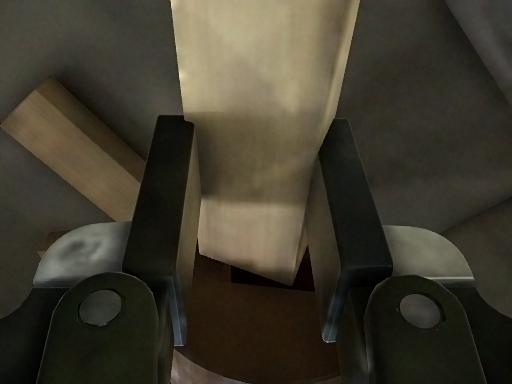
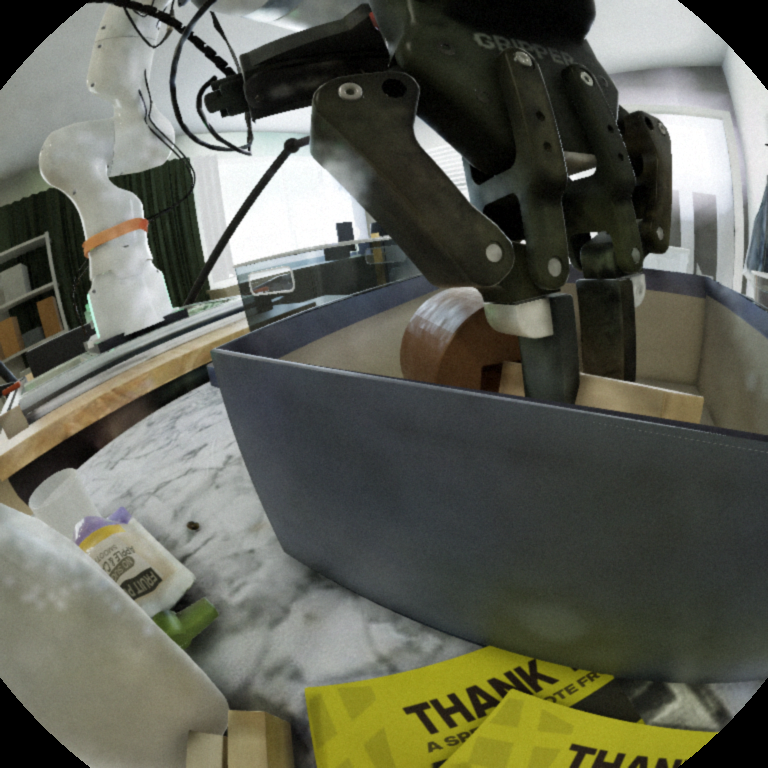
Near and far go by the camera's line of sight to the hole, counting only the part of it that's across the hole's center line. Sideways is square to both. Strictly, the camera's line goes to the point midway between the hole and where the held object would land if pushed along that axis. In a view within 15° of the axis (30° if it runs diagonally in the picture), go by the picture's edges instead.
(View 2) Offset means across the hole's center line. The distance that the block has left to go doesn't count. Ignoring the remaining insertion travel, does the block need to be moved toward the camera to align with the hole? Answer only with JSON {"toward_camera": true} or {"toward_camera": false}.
{"toward_camera": true}
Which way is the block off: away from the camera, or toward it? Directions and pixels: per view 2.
away
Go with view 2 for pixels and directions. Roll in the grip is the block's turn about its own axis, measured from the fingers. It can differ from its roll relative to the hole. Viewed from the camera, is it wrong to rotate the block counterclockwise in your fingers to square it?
No
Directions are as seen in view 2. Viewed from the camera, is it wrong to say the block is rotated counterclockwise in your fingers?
Yes
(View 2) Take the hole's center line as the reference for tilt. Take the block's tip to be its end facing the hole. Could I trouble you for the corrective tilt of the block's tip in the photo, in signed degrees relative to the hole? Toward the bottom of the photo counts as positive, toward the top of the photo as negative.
-10°
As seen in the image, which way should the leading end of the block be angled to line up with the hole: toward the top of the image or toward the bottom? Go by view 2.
top
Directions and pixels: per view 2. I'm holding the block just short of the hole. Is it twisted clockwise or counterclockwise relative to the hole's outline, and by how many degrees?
Clockwise, 13 degrees.
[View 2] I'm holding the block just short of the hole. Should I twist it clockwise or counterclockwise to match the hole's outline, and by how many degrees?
Counterclockwise, 13 degrees.
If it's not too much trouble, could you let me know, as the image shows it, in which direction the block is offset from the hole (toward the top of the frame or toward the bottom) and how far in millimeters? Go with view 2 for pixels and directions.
Toward the top of the frame, 3.5 mm
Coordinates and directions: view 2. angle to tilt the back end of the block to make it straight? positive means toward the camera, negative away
-10°
